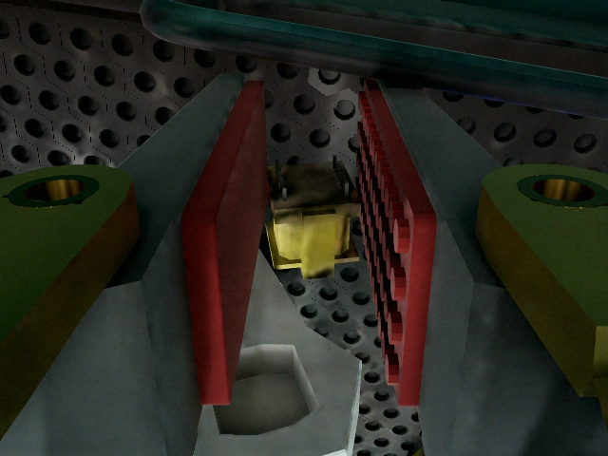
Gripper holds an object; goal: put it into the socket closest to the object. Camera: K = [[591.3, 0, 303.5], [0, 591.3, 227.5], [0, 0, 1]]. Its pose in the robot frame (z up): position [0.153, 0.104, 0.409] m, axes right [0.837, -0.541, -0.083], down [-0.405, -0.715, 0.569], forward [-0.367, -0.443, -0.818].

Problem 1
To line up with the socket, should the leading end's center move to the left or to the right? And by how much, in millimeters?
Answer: 11.2 mm left
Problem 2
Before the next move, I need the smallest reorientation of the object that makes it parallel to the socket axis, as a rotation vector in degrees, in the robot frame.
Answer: [0, 0, 0]
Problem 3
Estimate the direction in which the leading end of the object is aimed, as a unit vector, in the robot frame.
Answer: [-0.54, -0.84, 0.01]
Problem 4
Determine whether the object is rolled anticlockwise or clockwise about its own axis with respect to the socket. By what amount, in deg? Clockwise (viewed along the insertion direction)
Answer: 9 deg clockwise
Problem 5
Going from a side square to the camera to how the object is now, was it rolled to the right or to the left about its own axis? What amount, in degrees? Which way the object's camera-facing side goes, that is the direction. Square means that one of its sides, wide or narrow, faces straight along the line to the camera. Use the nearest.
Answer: 10 deg right
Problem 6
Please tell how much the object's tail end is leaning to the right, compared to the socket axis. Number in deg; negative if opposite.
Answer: 0
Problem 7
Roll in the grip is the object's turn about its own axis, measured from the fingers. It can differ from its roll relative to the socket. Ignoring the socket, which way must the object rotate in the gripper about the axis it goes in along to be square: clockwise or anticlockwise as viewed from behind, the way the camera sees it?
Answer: clockwise
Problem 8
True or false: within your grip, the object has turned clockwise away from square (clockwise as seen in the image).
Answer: False
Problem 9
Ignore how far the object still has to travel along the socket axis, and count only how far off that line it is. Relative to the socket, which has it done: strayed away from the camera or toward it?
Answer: away
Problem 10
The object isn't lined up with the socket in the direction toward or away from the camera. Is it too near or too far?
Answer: Too far
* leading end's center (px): (310, 248)
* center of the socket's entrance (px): (259, 386)
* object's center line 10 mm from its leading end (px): (310, 203)
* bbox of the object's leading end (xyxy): [266, 221, 356, 280]
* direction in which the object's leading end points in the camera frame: [0.00, 0.83, 0.56]
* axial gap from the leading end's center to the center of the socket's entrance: 32.5 mm
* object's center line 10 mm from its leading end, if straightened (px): (310, 203)
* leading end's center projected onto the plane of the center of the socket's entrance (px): (310, 368)
